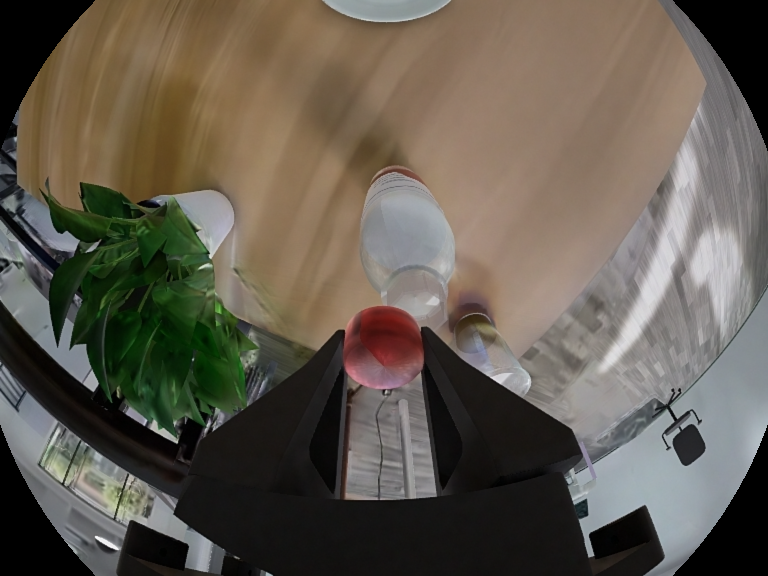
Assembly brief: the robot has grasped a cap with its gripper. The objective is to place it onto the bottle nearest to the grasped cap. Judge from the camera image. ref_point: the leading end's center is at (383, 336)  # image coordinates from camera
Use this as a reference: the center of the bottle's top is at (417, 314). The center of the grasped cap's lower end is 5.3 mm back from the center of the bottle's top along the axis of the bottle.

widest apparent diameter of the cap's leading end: 75 px
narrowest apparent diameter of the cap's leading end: 55 px
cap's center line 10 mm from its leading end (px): (383, 353)
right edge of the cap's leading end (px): (421, 332)
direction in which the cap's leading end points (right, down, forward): [-0.03, -0.54, 0.84]
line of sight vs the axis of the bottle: 39 degrees
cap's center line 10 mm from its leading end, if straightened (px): (383, 353)
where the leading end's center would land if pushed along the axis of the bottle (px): (383, 328)

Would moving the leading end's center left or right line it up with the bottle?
right

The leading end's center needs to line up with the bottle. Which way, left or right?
right

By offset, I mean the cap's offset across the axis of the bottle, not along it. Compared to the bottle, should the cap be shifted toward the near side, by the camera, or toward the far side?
Toward the near side, 5.8 mm.

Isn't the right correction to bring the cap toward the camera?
Yes

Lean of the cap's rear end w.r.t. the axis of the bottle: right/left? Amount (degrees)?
1 degree right
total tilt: 1 degree
